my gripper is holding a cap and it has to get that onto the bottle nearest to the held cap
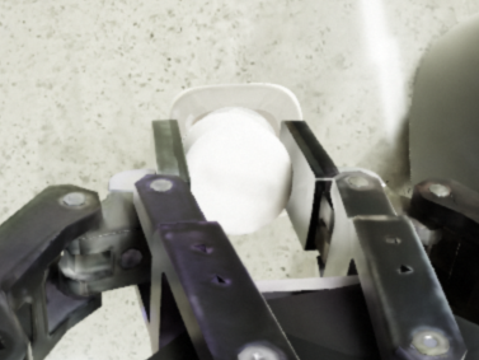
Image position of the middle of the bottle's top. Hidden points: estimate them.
(237,149)
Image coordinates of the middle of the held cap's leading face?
(226,164)
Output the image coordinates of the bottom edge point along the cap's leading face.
(225,215)
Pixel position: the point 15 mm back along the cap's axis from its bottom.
(234,174)
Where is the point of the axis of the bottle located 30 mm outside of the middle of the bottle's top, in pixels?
(238,146)
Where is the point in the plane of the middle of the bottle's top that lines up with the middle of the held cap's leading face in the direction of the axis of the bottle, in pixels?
(226,164)
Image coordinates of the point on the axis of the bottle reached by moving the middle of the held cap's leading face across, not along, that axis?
(237,148)
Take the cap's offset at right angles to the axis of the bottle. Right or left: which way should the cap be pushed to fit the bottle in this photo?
It should be pushed to the right.
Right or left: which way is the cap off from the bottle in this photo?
It's off to the left.
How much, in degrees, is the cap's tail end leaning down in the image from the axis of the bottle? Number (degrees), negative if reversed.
10
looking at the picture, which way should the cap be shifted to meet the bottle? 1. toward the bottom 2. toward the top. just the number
2
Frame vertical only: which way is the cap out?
Toward the bottom
